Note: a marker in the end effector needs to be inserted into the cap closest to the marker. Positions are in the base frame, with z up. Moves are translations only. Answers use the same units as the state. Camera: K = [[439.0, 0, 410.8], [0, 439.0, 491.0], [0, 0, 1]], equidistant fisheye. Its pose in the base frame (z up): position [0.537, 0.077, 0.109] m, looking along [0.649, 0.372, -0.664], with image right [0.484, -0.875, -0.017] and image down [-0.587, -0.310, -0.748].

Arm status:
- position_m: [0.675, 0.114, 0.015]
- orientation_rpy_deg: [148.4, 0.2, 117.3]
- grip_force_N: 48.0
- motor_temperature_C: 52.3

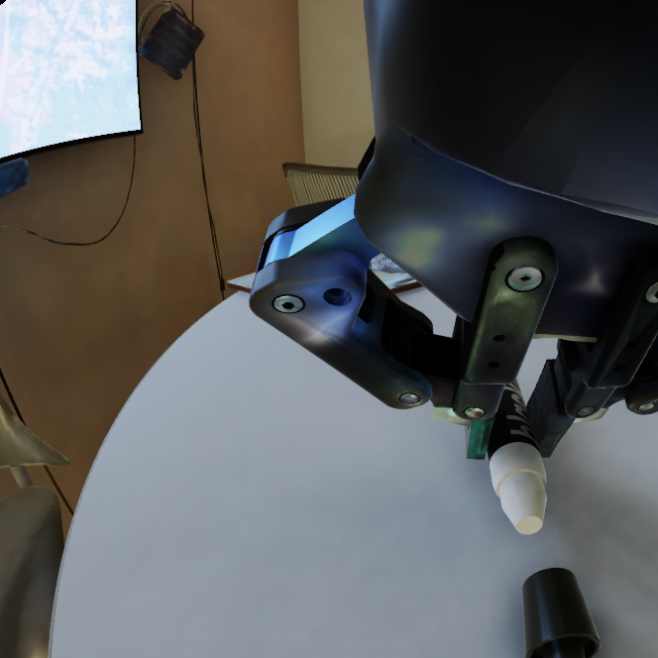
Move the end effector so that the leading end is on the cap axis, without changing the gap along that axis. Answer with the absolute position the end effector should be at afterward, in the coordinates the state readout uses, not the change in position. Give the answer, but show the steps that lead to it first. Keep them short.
Now at [0.675, 0.114, 0.015]
Move by [0.002, -0.004, -0.008]
x: 0.675 + 0.002 = 0.677
y: 0.114 - 0.004 = 0.110
z: 0.015 - 0.008 = 0.007
Answer: [0.677, 0.110, 0.007]
